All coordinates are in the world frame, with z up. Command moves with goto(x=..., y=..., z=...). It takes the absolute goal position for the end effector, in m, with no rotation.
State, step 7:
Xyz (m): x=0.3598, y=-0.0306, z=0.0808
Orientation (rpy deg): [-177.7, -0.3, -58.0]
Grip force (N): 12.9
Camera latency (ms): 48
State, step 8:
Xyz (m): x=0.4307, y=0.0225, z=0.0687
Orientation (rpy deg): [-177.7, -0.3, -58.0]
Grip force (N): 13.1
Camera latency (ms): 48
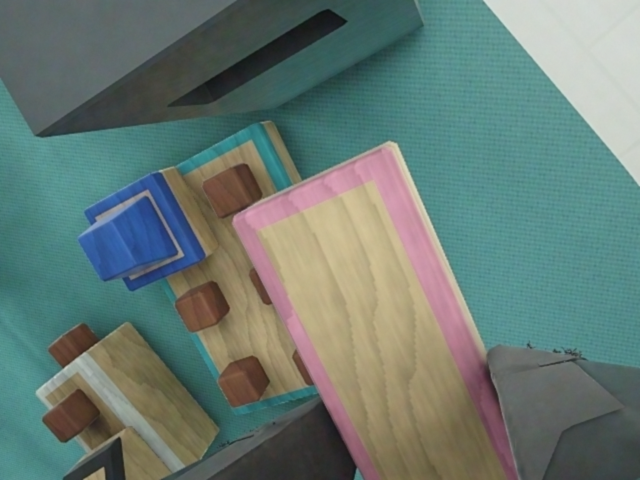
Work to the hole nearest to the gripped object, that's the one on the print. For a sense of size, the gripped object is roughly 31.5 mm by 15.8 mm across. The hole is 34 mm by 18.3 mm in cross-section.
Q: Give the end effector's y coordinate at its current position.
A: 0.0225 m
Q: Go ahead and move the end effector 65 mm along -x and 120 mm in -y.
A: goto(x=0.3657, y=-0.0975, z=0.0687)
